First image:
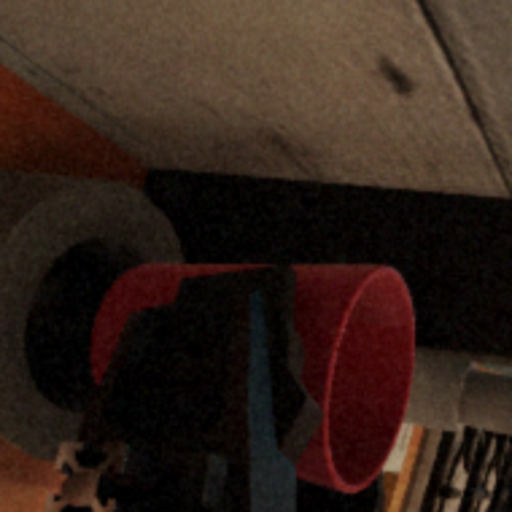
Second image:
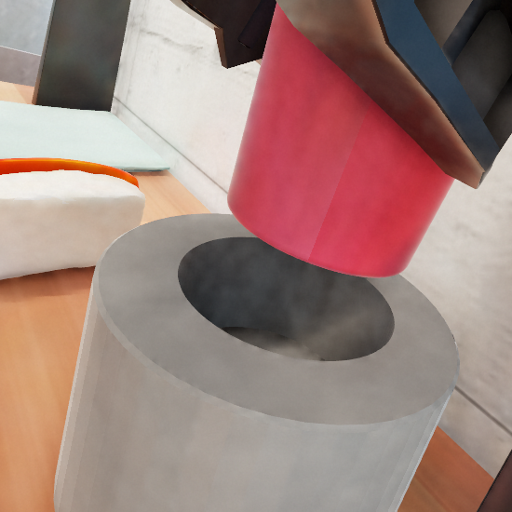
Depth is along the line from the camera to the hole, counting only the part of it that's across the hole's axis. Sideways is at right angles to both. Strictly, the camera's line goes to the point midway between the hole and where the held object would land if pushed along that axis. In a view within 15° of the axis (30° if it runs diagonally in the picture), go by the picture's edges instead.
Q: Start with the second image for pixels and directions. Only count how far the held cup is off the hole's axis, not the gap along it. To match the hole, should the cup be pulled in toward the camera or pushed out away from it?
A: Pushed out

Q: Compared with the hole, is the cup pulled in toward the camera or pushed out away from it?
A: Pulled in

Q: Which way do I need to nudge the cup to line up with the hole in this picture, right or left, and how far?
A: Left, 1.4 mm

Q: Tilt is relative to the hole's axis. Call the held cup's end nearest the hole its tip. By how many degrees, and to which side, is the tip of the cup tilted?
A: 3° to the left

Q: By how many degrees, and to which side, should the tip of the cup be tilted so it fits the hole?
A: 3° to the right

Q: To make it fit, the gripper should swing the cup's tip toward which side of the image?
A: Right

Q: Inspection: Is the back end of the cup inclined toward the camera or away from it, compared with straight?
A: The back end is inclined 2° away from the camera.

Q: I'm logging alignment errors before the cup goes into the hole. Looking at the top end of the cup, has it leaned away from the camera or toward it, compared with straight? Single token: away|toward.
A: away
